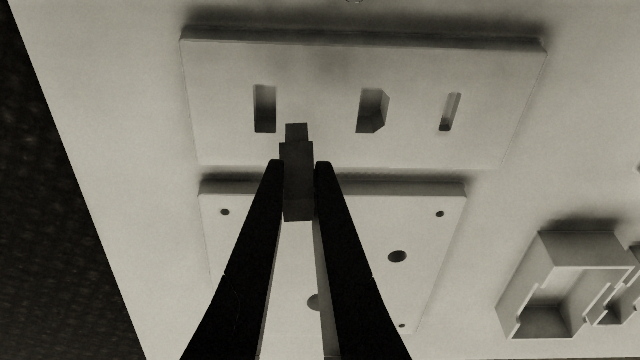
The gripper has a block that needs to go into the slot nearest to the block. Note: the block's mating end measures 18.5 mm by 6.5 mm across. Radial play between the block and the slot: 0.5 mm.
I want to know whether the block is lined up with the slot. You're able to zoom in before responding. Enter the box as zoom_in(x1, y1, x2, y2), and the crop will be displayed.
zoom_in(220, 30, 450, 260)
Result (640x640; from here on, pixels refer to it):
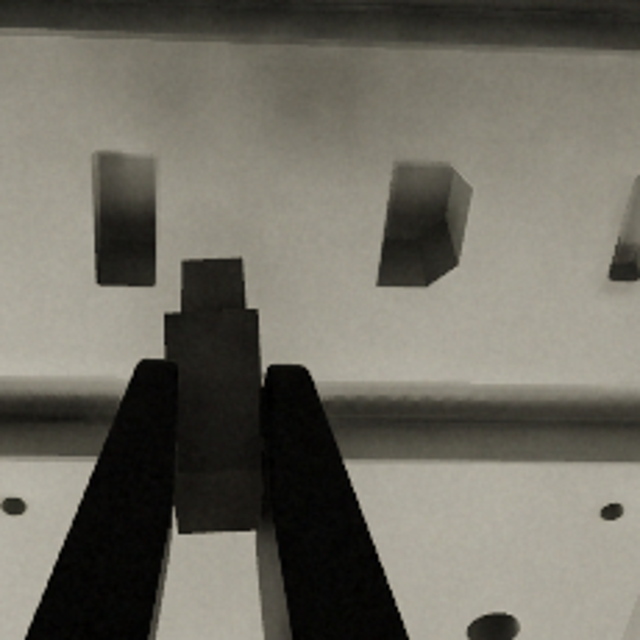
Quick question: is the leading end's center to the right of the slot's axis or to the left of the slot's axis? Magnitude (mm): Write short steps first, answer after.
Leading end at (218,321), slot at (125,222)
Gap along the axis ≈ 19.6 mm
Pushed straight in, it lands at (215,221)
Its miss has a component of 90.7 px right
Scale that way ≈ 8.19 px/mm
Offset = 90.7 / 8.19 = 11.1 mm
So: Right, 11.1 mm
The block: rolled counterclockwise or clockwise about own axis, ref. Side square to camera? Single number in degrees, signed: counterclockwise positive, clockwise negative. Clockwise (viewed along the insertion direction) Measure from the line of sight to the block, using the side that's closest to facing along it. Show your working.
Across its leading end, its midline runs from (189,322) to (247,319)
Square to the camera, that would run from (189,321) to (247,321)
So it's rolled about 4° counterclockwise
So: 4
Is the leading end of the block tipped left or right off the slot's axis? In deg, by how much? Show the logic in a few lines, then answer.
Leading end at (218,321)
20 mm back along its center line: (218,458)
If it were straight, that would be at (221,445)
The difference has a component of 1.6 px left
At about 9.91 px/mm, that's 1.6 / 9.91 = 0.2 mm
Its tail end leans asin(0.2 / 20) = 1° that way, so its leading end points right
So: Right, 1°
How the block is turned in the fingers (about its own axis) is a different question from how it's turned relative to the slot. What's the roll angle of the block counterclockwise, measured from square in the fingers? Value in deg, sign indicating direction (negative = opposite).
7
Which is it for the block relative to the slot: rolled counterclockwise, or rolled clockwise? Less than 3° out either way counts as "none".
Counterclockwise
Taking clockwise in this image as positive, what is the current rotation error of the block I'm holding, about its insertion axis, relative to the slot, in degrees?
-6°
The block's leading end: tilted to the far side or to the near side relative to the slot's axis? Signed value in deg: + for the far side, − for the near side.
-6
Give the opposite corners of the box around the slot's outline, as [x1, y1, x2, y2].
[91, 151, 156, 287]
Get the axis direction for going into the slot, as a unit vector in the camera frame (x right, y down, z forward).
[-0.05, -0.68, 0.74]
